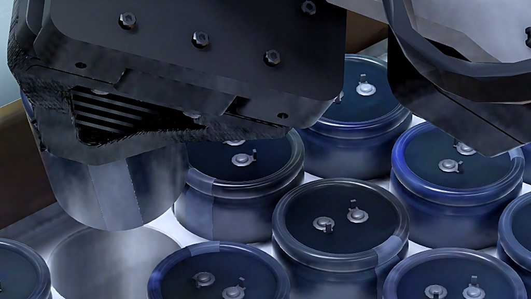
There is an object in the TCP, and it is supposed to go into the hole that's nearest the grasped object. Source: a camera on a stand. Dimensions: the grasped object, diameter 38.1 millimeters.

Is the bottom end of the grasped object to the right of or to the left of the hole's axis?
right

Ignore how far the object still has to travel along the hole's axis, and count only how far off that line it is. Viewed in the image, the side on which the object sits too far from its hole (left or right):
Right

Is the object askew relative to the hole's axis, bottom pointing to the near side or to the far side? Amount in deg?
far side, 24°

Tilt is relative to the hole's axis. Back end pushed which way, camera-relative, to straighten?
Away from the camera.

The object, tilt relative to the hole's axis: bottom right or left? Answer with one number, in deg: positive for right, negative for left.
6

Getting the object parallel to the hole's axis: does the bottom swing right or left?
left

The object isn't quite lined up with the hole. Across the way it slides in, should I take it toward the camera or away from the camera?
away

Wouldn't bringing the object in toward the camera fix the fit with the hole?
No

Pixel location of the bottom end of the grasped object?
(119,170)

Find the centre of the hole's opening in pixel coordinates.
(117,265)

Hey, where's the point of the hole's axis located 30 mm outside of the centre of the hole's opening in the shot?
(113,180)

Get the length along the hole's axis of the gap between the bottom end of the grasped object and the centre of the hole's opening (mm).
33.7 mm

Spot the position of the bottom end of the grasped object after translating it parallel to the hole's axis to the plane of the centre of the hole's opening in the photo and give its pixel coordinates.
(124,266)
